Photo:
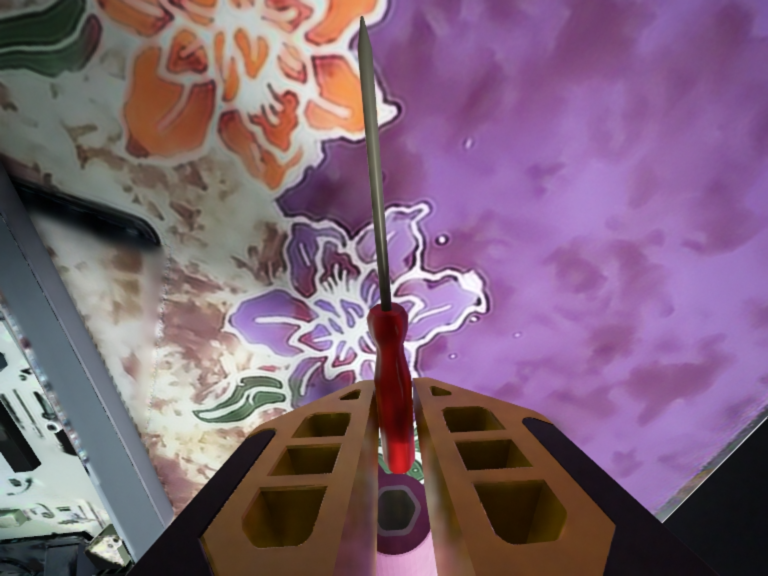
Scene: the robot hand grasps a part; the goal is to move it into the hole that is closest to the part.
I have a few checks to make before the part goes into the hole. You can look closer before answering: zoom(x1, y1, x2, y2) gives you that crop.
zoom(280, 340, 500, 560)
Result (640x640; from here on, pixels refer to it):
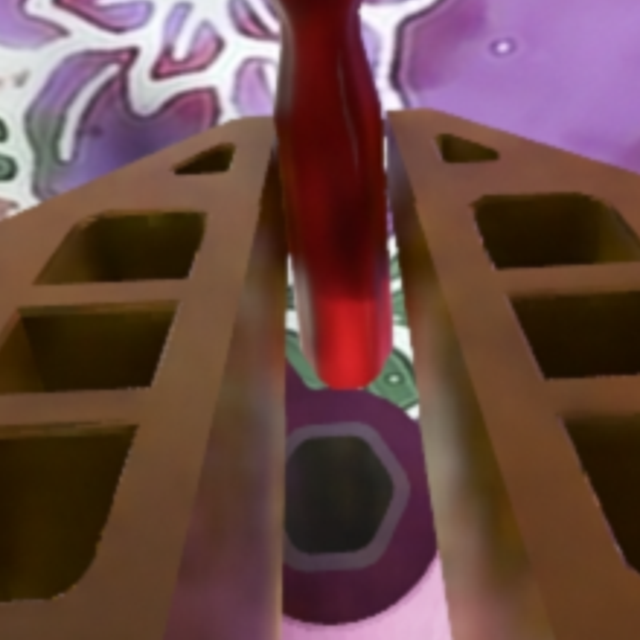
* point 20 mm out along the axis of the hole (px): (317, 365)
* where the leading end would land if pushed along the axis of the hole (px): (360, 475)

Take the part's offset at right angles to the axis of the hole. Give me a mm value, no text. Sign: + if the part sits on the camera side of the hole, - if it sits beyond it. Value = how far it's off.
-1.4

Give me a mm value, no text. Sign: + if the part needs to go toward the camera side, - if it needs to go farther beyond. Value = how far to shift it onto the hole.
1.4

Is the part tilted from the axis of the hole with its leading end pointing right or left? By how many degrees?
left, 1°
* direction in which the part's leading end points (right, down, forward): [0.08, 0.93, 0.36]
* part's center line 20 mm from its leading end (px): (337, 229)
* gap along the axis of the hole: 18.3 mm
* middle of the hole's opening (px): (332, 491)

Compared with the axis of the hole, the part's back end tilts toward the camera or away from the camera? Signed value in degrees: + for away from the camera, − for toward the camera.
-3

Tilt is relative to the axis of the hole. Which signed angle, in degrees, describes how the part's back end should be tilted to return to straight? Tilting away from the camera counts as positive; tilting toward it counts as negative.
+3°
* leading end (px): (348, 361)
